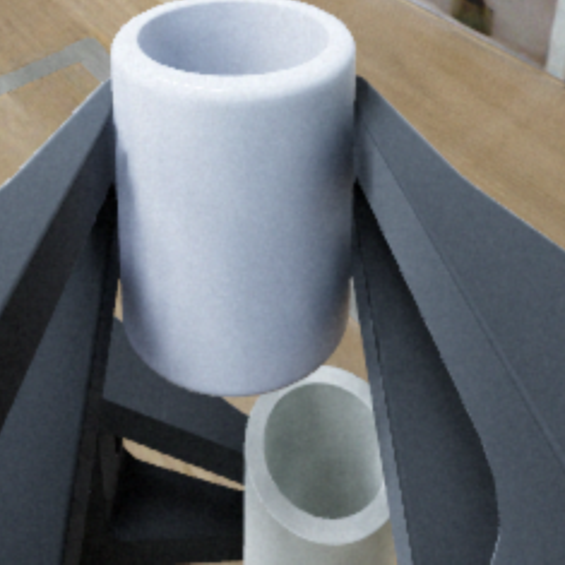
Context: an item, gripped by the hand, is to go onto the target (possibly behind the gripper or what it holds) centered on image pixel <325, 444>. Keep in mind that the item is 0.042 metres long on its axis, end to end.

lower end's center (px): (235, 302)
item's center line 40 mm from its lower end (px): (233, 47)
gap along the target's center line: 29.9 mm
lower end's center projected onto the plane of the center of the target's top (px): (236, 430)
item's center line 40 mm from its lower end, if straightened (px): (234, 81)
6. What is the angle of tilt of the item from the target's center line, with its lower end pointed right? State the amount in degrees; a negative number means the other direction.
1
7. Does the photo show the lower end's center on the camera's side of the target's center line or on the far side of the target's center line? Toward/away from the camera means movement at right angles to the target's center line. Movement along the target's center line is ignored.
far side
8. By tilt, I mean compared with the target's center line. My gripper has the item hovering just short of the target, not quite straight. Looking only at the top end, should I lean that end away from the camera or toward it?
Toward the camera.
